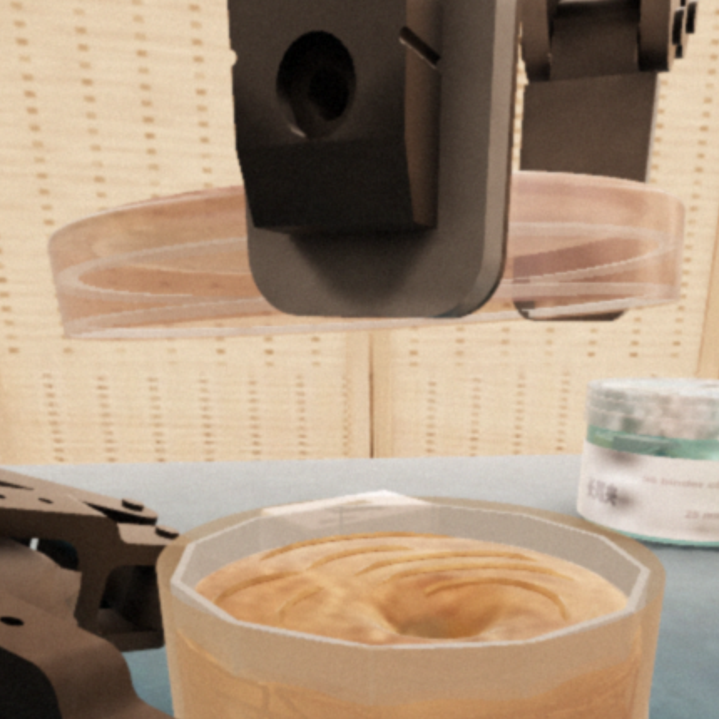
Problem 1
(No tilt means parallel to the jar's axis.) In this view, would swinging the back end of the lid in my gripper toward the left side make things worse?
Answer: Yes

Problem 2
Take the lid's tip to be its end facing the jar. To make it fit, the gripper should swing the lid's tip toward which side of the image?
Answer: Left

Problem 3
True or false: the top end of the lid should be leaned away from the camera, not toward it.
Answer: False

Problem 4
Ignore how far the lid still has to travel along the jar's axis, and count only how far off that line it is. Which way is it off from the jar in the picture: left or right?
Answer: Left

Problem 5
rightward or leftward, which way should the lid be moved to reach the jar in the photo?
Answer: rightward
